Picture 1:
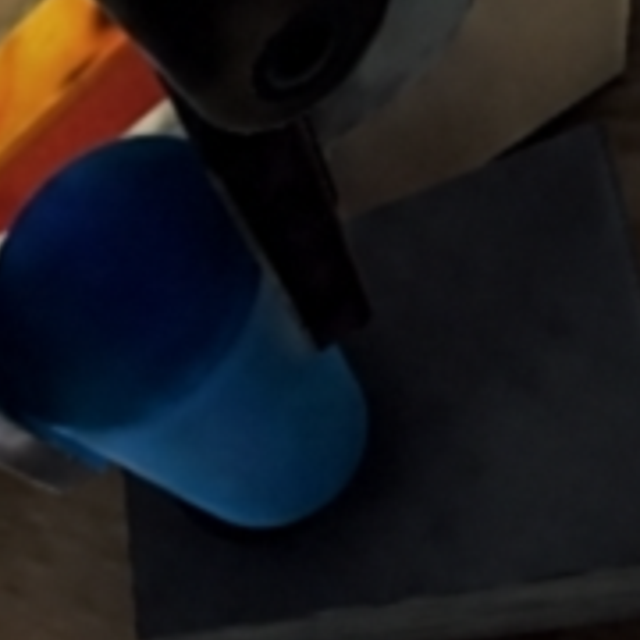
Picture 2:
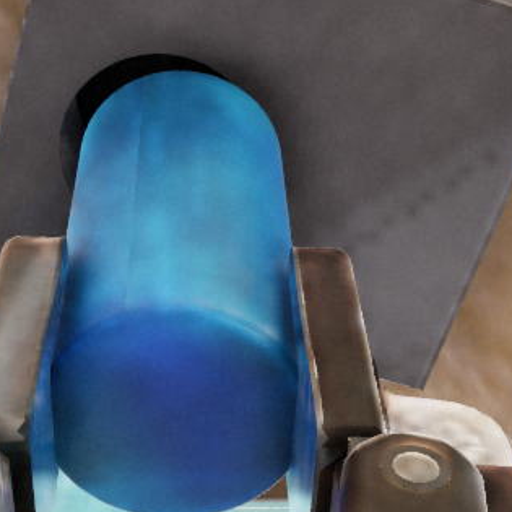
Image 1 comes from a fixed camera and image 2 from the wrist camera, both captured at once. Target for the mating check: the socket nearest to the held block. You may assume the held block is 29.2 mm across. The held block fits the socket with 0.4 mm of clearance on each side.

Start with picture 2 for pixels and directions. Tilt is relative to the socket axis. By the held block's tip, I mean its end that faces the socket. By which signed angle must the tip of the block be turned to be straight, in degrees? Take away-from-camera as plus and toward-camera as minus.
+6°
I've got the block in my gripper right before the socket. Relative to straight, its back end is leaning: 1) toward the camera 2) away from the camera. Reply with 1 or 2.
2
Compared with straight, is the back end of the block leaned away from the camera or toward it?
Away from the camera
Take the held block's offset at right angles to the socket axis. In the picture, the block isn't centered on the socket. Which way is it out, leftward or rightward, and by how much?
Rightward, 3 mm
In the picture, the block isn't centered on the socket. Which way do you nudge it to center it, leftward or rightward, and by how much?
Leftward, 3 mm
